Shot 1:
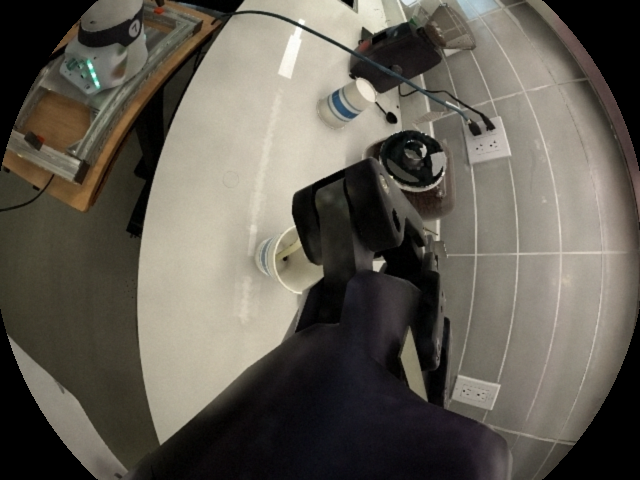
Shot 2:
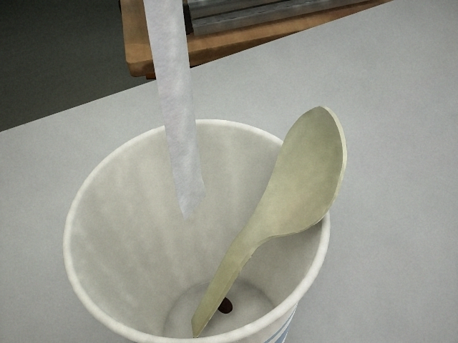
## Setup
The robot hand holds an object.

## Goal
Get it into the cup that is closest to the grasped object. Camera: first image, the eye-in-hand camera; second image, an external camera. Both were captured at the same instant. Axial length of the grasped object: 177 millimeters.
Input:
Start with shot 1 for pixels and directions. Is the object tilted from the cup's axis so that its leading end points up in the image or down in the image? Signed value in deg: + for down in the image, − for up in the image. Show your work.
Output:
Leading end at (305, 258)
50 mm back along its center line: (330, 257)
If it were straight, that would be at (330, 259)
The difference has a component of 2.6 px up in the image
At about 0.95 px/mm, that's 2.6 / 0.95 = 2.7 mm
Its rear end leans asin(2.7 / 50) = 3° that way, so its leading end points down in the image
So: 3
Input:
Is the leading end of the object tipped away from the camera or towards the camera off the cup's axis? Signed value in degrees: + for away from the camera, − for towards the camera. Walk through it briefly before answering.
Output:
Leading end at (305, 258)
50 mm back along its center line: (330, 257)
If it were straight, that would be at (330, 259)
The difference has a component of 0.6 px towards the camera
At about 0.76 px/mm, that's 0.6 / 0.76 = 0.8 mm
Its rear end leans asin(0.8 / 50) = 1° that way, so its leading end points away from the camera
So: 1
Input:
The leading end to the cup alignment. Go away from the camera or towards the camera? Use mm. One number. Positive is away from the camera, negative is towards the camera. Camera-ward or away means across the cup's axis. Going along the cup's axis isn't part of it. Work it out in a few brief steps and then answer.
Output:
Shot 1: leading end at (305, 258), cup at (306, 259)
Shot 2: leading end at (195, 208), cup at (194, 213)
Let g be the gap along the axis, d the offset away from shot 1's camera, and s the offset downward in shot 1
s ≈ -0.9 mm
In shot 1 it looks -0.2 mm out along the axis: 0.52 g + 0.85 d = -0.2
In shot 2 it looks 1.7 mm out along the axis: 0.57 g - 0.8 d - 0.19 s = 1.7
Solving: g = 1.3 mm, d = -1.0 mm
So: 1.0
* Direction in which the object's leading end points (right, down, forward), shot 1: [-0.56, 0.10, 0.82]
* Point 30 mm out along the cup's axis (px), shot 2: (180, 155)
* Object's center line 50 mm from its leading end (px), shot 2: (179, 91)
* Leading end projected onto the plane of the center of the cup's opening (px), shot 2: (195, 210)
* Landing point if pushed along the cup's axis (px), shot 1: (305, 258)
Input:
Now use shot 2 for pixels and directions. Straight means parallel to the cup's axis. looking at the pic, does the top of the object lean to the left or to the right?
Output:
right
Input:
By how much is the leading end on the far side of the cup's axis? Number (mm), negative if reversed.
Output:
1.2
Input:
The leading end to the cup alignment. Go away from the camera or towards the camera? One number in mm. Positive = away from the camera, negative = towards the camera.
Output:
-1.2
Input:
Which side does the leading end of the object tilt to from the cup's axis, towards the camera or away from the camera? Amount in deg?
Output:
Towards, 2°
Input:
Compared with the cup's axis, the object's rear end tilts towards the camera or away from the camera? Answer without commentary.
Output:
Away
